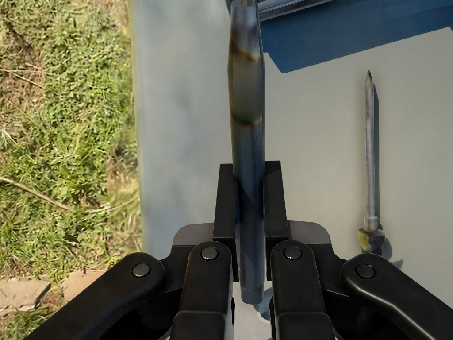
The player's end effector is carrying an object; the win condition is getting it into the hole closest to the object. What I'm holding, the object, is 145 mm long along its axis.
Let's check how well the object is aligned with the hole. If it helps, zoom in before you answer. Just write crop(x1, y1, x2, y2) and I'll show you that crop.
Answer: crop(200, 220, 320, 340)
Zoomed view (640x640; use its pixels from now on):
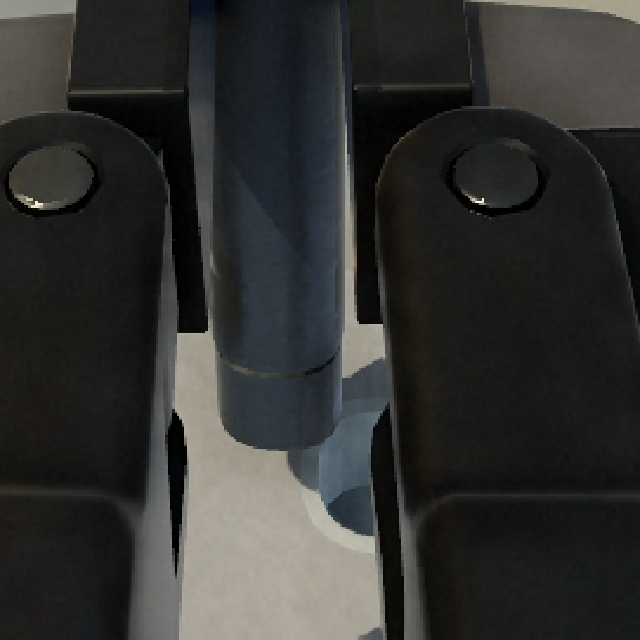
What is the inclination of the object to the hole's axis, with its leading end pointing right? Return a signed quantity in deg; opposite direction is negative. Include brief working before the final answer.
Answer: Leading end at [280, 404]
30 mm back along its center line: [274, 174]
If it were straight, that would be at [272, 188]
The difference has a component of 1.4 px right
At about 12.81 px/mm, that's 1.4 / 12.81 = 0.1 mm
Its tail end leans asin(0.1 / 30) = 0° that way
=> 0
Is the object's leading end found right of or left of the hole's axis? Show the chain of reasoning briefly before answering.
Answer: Leading end at [280, 404], hole at [388, 473]
Gap along the axis ≈ 11.1 mm
Pushed straight in, it lands at [282, 472]
Its miss has a component of 106.0 px left
Scale that way ≈ 11.15 px/mm
Offset = 106.0 / 11.15 = 9.5 mm
=> left
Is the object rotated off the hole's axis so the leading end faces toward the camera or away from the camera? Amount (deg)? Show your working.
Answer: If it were straight, the object would be seen about 32° from end-on
It's seen about 35° from end-on
Its tail end leans 35 - 32 = 3° away from the camera, so its leading end points toward the camera
=> toward, 3 deg
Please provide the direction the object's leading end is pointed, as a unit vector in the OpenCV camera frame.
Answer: [0.05, 0.79, 0.61]
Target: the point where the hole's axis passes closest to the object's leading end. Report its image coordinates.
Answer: [390, 404]
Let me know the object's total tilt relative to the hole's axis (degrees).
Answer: 3 deg
